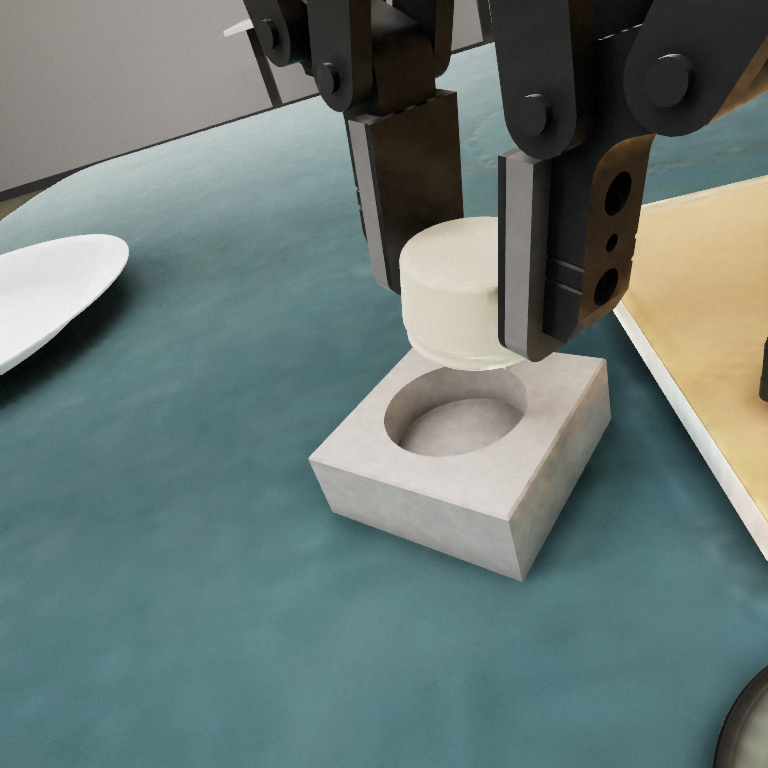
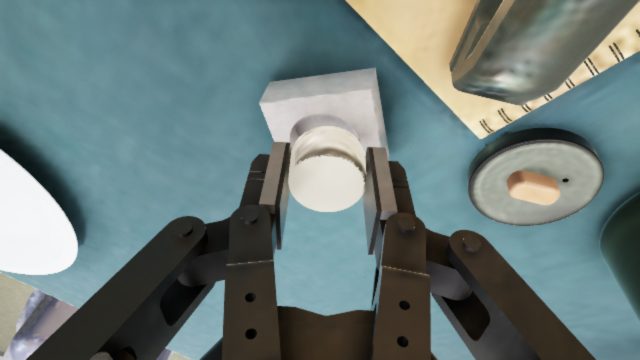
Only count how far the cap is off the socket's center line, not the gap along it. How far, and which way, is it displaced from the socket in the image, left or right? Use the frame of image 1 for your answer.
9 mm right

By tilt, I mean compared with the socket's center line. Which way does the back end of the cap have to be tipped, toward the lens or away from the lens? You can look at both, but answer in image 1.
Away from the lens

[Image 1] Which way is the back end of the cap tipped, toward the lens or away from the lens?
Toward the lens

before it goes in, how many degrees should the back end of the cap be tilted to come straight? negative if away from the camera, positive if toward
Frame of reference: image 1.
-4°

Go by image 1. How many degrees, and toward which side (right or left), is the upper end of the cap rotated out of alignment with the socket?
9° to the right

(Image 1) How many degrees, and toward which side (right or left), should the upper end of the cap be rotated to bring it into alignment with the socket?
9° to the left

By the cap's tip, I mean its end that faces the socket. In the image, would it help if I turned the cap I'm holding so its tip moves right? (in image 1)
Yes

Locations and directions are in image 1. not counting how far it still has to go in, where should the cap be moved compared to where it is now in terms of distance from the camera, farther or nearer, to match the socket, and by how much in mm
nearer, 2 mm

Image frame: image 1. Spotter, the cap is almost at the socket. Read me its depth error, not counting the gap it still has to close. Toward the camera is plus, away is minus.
-2 mm
